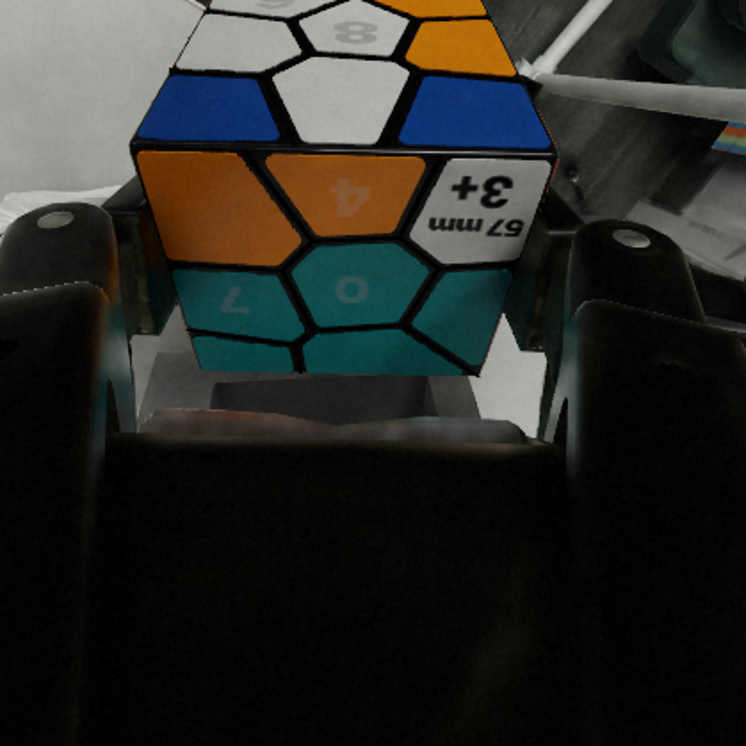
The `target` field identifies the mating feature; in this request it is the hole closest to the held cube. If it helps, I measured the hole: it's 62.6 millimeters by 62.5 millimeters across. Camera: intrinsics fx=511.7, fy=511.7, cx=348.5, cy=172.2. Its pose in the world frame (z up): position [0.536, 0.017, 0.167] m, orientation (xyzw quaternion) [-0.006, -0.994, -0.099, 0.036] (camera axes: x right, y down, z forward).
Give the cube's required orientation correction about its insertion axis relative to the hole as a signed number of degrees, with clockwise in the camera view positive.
-5°
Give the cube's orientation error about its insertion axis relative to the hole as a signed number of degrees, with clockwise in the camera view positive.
5°
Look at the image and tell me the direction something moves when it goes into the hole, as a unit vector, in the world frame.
[0.00, 0.94, -0.35]
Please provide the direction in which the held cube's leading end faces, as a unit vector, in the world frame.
[-0.01, 0.88, -0.48]
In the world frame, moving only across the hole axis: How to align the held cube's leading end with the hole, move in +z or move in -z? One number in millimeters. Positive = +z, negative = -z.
27
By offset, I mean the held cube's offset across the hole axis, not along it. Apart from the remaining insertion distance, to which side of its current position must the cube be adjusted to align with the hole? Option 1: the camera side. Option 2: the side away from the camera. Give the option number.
1
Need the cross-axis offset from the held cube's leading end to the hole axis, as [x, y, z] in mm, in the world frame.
[5.0, 10.2, 27.3]
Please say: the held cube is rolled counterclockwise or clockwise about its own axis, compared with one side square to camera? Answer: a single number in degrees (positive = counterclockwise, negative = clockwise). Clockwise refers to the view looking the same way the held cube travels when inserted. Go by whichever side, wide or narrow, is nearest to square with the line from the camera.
0
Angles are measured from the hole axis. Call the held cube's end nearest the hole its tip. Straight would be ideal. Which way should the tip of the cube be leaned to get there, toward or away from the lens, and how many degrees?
Toward the lens, 8°
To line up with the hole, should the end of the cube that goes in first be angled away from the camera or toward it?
toward
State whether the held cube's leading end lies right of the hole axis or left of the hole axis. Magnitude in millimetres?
right, 3 mm
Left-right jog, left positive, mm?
3 mm
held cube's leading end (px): (342, 265)
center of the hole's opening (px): (326, 489)
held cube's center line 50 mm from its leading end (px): (346, 86)
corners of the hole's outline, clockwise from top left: (213, 383), (427, 372), (492, 647), (163, 677)
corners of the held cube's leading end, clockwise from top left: (244, 185), (444, 190), (482, 380), (196, 374)
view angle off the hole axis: 26°
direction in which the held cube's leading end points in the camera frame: [-0.02, 0.77, 0.64]
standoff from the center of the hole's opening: 45 mm
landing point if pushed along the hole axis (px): (340, 383)
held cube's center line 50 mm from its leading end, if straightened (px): (346, 70)
